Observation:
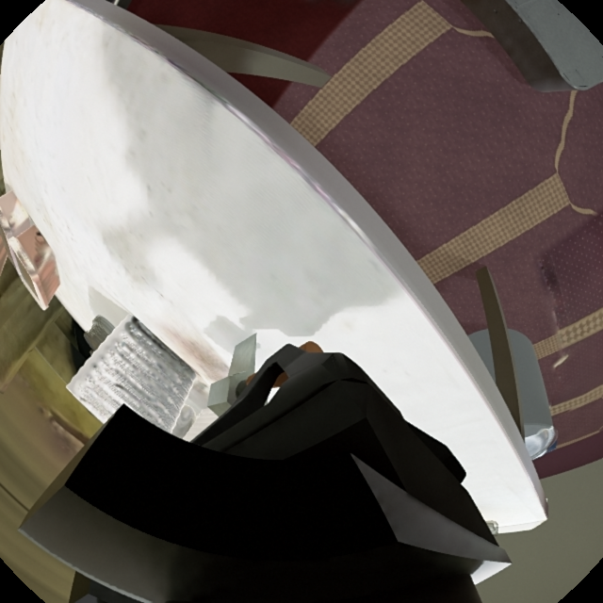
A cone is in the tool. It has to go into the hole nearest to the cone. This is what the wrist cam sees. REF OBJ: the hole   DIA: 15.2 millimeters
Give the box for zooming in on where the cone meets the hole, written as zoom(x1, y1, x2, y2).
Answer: zoom(200, 330, 300, 430)
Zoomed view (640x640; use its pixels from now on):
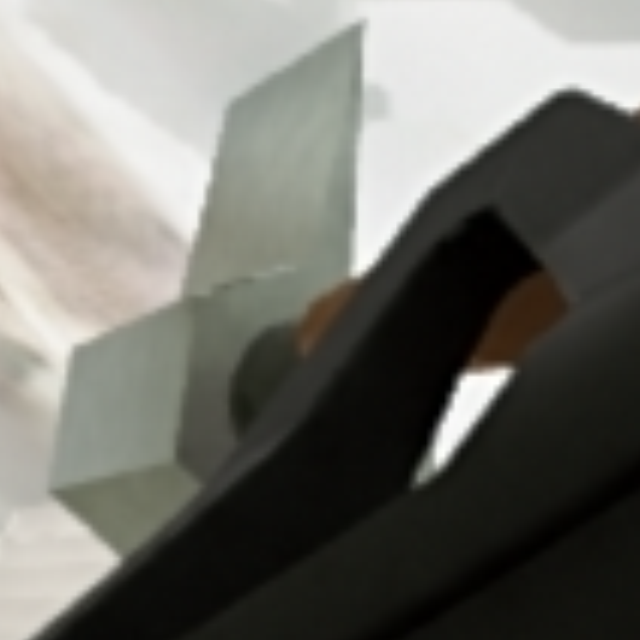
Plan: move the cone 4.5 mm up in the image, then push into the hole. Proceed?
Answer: No. That move goes the wrong way. Tilt the cone's tail end 15° closer to the camera, pivoting on its leading end. Shift the cone 4.5 mm down in the image. Then push it straight in.
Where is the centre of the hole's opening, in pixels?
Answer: (316,410)
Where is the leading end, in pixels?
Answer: (327,347)
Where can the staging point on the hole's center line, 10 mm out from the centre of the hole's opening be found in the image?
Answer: (379,392)
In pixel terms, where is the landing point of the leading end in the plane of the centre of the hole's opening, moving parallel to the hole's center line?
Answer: (296,357)
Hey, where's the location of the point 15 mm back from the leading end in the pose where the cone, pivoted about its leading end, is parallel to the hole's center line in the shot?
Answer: (430,312)
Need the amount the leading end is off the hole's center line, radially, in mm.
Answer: 4.5
